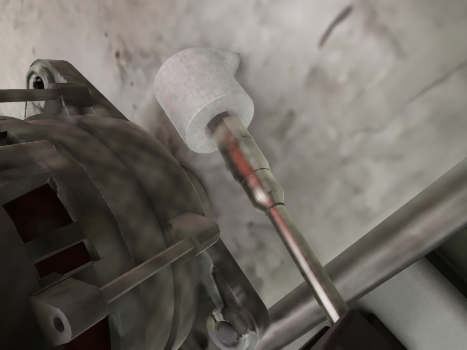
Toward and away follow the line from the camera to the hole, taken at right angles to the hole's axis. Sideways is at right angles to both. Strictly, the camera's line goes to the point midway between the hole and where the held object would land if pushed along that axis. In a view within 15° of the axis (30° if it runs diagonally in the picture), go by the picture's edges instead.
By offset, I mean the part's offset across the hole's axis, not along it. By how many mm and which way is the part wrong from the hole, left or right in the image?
1 mm right
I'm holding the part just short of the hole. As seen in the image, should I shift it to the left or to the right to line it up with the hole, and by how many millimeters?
To the left, 1 mm
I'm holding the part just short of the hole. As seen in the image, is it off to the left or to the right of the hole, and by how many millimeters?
To the right, 1 mm
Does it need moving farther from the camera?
No.
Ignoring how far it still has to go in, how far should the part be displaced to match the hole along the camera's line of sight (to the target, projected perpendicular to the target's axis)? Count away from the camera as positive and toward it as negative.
-2 mm
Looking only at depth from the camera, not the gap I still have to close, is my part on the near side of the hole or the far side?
It's on the far side.
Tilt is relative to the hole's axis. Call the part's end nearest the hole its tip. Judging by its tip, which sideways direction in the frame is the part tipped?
Right
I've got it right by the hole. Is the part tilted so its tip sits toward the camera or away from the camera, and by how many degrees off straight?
Tip away from the camera, 7.2°
